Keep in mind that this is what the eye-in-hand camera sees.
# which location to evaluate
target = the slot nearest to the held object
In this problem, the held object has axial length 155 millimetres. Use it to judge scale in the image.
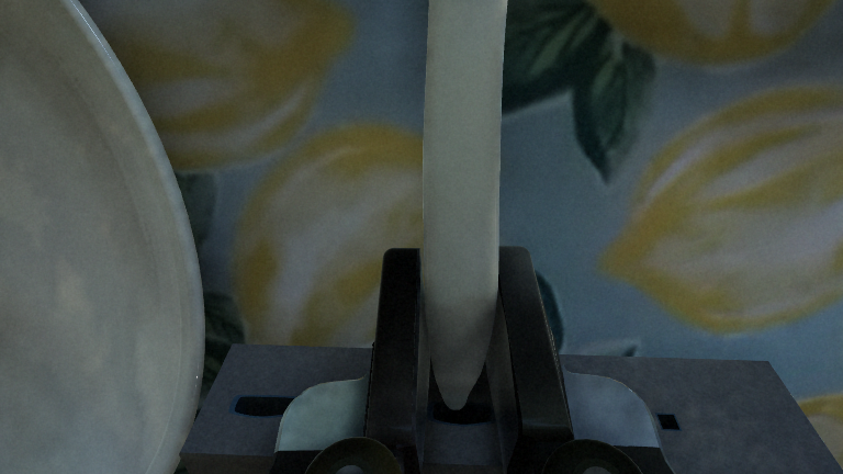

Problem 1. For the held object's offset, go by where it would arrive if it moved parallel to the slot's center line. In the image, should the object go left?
No
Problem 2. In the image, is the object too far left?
Yes
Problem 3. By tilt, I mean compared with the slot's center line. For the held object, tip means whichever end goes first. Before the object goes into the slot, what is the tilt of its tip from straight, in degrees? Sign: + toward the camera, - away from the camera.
+2°
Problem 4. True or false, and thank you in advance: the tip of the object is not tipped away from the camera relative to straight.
True
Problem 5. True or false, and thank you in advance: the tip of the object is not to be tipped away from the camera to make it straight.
False
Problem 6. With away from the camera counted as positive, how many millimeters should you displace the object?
-1.5 mm
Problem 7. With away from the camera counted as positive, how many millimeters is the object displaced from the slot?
1.5 mm
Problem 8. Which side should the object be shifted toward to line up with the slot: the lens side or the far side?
the lens side
